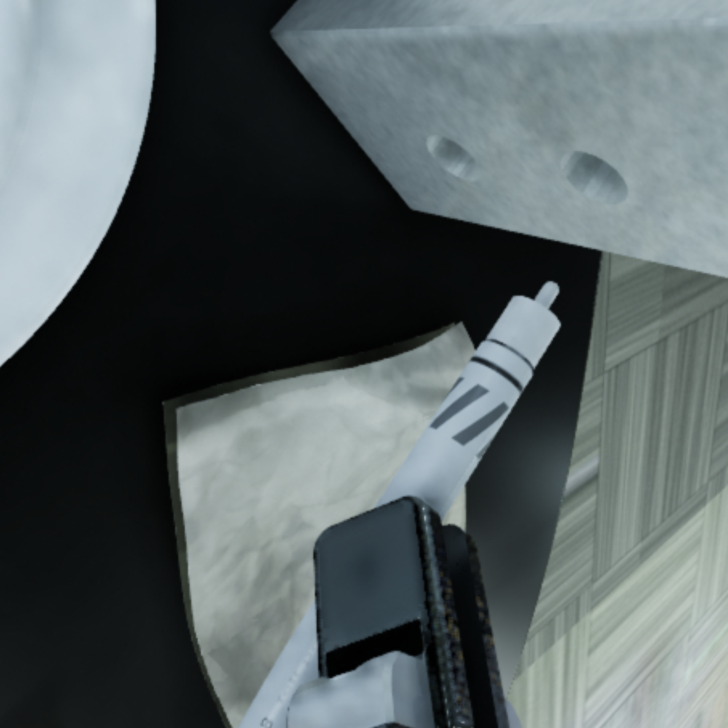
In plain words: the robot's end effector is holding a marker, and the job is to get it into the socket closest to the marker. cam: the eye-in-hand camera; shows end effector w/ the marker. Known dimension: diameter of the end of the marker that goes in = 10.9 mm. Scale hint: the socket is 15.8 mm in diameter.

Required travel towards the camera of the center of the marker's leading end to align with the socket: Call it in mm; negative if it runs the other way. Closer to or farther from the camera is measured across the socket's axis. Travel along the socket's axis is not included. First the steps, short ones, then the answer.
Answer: Leading end at (554, 283), socket at (593, 178)
Gap along the axis ≈ 23.3 mm
Pushed straight in, it lands at (611, 196)
Its miss has a component of 5.5 px away from the camera
Scale that way ≈ 2.42 px/mm
Offset = 5.5 / 2.42 = 2.3 mm
So: 2.3
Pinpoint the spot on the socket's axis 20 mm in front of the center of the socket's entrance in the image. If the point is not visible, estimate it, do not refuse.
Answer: (544, 253)
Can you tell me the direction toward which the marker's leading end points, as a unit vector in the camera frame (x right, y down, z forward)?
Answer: [0.53, -0.80, 0.27]
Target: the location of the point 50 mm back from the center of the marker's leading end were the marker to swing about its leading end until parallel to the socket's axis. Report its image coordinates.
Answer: (416, 497)
